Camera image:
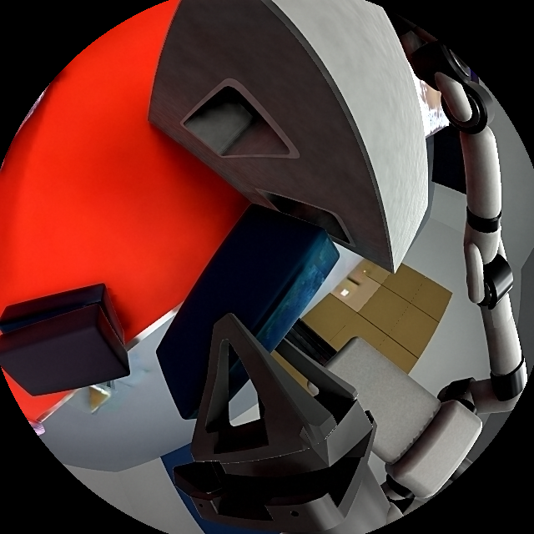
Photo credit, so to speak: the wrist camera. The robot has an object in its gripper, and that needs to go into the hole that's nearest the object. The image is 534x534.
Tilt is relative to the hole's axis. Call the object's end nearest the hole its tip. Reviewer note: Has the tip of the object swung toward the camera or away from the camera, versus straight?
The tip has swung 3° away from the camera.
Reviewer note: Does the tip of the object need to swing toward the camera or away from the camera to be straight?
The tip needs to swing 3° toward the camera.
